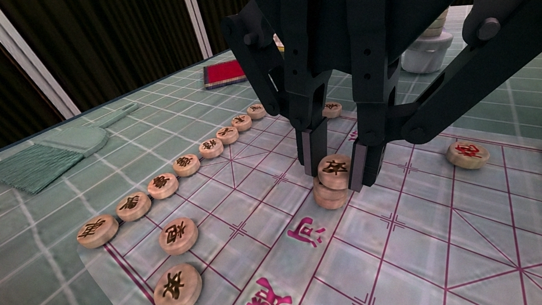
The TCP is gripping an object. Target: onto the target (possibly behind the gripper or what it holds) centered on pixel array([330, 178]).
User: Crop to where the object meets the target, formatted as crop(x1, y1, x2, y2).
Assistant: crop(270, 140, 370, 240)
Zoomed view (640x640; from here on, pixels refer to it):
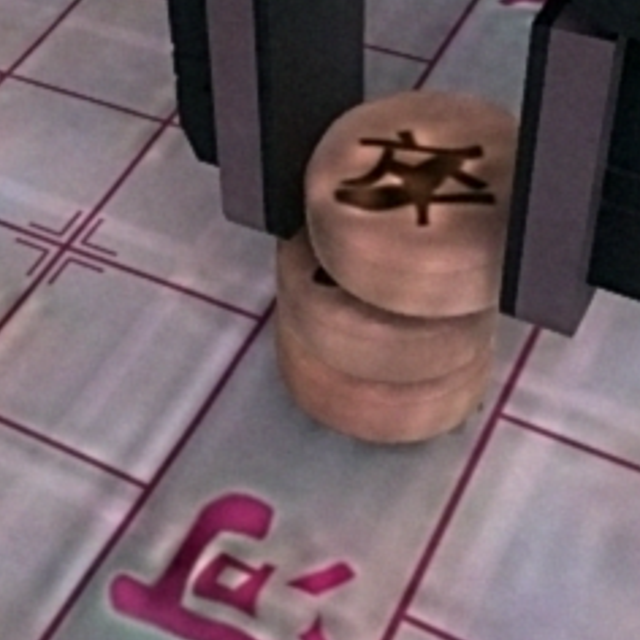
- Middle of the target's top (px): [388, 244]
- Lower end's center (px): [427, 230]
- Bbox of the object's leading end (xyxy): [309, 146, 550, 324]
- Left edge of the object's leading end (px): [309, 224]
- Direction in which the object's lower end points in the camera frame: [0.21, 0.72, 0.66]
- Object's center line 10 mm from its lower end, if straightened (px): [431, 162]
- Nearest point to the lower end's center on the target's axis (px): [389, 214]
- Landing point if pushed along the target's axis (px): [425, 260]

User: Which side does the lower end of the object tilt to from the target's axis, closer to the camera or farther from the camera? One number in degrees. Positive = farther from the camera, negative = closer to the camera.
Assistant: 4.7

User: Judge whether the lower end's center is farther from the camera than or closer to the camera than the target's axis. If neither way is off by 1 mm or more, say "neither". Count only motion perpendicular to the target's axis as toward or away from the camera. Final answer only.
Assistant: Closer

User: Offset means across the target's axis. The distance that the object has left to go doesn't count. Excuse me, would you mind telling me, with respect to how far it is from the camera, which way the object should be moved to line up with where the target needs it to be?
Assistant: Farther from the camera
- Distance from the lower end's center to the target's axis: 0.0045 m
